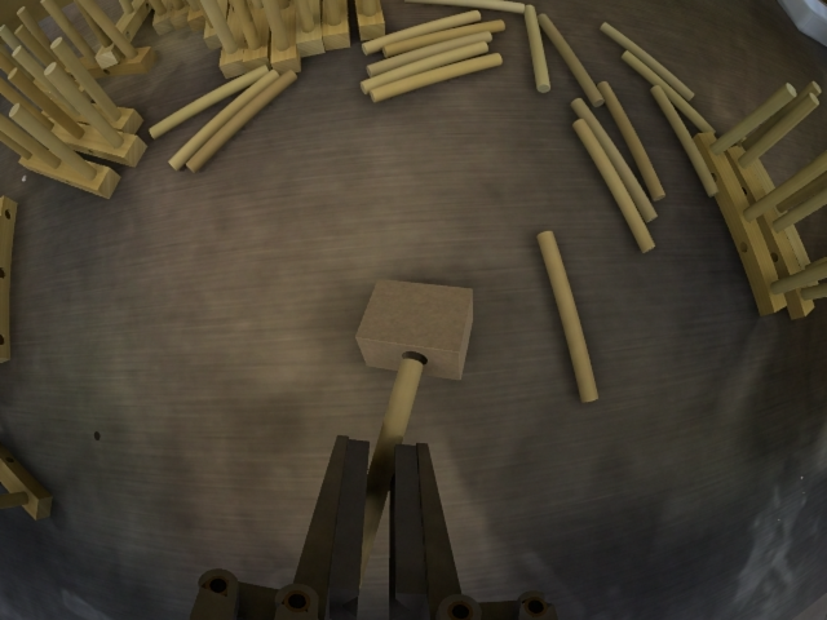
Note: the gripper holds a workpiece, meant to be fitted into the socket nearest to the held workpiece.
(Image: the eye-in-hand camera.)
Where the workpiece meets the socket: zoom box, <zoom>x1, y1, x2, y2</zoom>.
<zoom>340, 300, 480, 440</zoom>
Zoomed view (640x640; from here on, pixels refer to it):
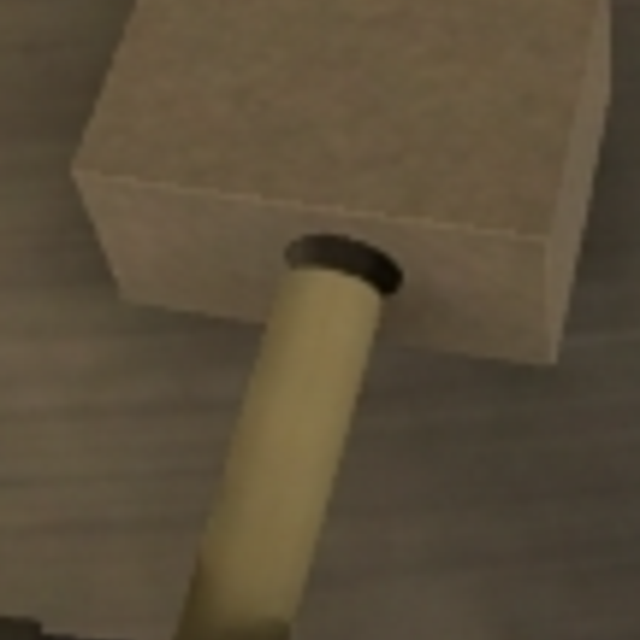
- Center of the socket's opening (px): (344, 267)
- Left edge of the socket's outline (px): (284, 250)
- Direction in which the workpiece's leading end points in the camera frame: [0.25, -0.84, 0.47]
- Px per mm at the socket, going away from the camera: 5.3
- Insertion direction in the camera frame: [0.24, -0.77, 0.59]
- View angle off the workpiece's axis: 69°
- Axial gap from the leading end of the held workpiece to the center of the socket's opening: 3.7 mm
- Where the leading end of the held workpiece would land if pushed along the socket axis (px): (342, 253)
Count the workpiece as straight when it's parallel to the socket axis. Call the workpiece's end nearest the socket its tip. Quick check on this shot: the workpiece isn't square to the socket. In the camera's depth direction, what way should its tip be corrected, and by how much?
Away from the camera, 8°
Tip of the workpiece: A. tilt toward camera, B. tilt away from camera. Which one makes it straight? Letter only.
B
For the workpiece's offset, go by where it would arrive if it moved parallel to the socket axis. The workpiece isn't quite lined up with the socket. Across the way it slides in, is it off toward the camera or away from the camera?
toward
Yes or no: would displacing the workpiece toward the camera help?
No
